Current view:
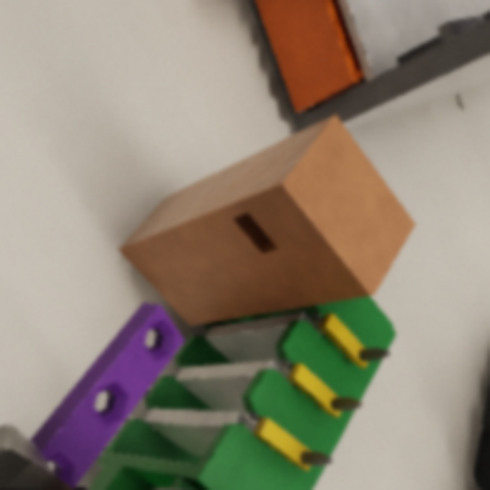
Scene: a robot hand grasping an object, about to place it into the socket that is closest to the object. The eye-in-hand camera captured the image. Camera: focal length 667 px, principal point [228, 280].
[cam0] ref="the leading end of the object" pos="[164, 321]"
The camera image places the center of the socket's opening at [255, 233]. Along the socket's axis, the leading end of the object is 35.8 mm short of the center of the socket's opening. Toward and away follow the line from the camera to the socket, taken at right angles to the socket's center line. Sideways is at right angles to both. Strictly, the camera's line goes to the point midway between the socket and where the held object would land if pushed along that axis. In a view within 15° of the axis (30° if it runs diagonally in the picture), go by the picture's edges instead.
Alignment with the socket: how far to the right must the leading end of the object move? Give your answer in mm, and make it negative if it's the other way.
4.5
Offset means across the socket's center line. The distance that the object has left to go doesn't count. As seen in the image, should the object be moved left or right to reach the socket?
Right
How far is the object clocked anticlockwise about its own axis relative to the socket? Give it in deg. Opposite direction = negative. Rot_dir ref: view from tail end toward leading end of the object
-17
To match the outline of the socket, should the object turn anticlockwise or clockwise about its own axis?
Anticlockwise
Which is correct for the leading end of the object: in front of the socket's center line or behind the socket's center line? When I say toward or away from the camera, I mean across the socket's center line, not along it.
In front
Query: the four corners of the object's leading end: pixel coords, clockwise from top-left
[142, 301], [160, 303], [185, 340], [168, 337]
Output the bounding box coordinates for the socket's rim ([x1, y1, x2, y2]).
[232, 212, 278, 253]
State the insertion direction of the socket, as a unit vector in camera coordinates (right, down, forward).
[0.52, -0.69, 0.50]
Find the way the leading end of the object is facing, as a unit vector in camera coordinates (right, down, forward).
[0.51, -0.69, 0.51]
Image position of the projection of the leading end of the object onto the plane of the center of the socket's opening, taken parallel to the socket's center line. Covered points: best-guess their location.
[244, 219]
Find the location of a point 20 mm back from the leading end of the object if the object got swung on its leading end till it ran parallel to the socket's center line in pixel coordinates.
[111, 388]
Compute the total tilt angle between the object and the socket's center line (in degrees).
1
